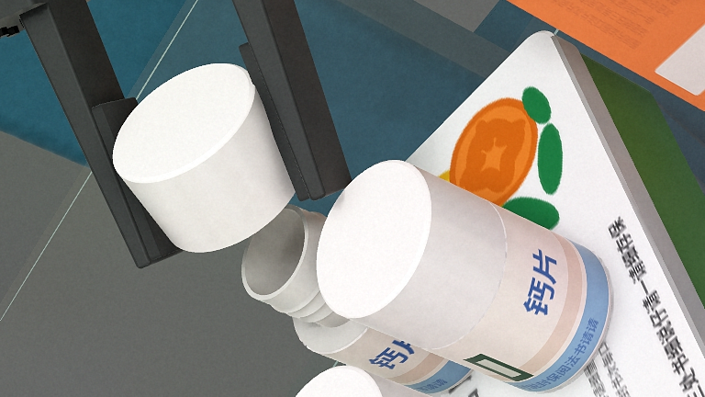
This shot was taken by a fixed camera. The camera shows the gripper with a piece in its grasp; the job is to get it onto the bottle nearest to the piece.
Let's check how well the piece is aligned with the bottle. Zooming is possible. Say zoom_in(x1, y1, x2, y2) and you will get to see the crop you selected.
zoom_in(100, 20, 410, 330)
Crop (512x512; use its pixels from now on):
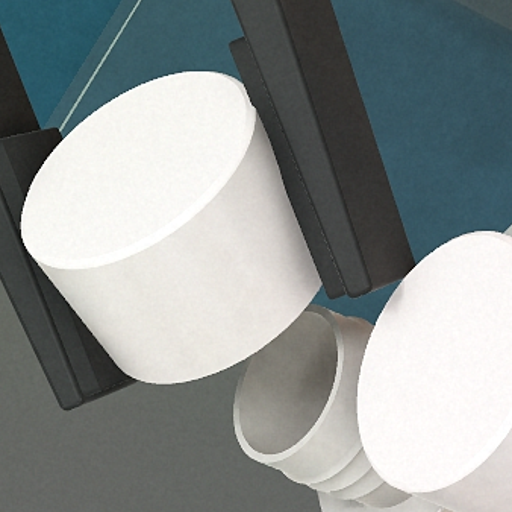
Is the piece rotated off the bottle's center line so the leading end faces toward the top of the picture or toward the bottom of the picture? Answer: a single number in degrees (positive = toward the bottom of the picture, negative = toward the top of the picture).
+24
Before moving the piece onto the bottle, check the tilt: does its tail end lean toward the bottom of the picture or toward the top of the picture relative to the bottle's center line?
up
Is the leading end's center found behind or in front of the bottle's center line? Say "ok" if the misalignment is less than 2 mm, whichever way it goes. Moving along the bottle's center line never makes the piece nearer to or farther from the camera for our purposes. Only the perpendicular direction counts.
ok
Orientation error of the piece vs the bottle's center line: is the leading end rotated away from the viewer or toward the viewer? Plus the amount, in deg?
away, 4 degrees
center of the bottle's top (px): (287, 382)
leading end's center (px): (223, 285)
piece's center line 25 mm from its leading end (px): (139, 171)
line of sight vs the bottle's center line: 55 degrees
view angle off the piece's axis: 57 degrees
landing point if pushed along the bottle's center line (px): (314, 324)
